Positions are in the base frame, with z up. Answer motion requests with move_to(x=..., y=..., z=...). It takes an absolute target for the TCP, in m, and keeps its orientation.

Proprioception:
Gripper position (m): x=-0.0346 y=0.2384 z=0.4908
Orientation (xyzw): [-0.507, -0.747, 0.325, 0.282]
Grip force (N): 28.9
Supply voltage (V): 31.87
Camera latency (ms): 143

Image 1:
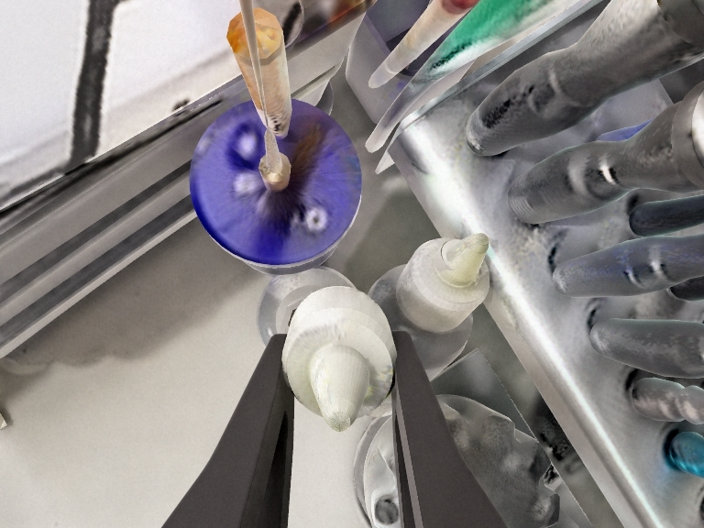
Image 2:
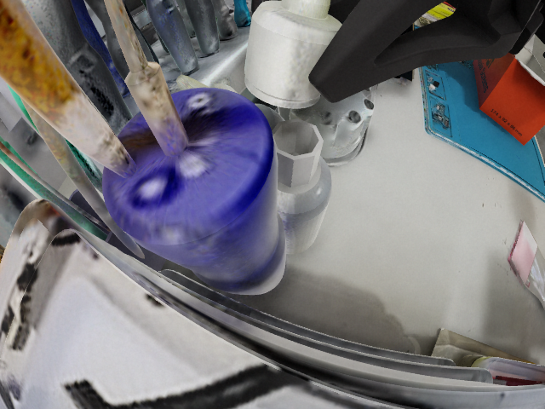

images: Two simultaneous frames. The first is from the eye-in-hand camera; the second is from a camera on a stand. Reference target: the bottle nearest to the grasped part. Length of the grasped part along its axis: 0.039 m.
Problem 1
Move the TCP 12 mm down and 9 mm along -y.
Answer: move_to(x=-0.0346, y=0.2294, z=0.4788)
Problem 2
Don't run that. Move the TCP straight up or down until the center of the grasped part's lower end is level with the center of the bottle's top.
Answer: move_to(x=-0.0346, y=0.2384, z=0.4715)
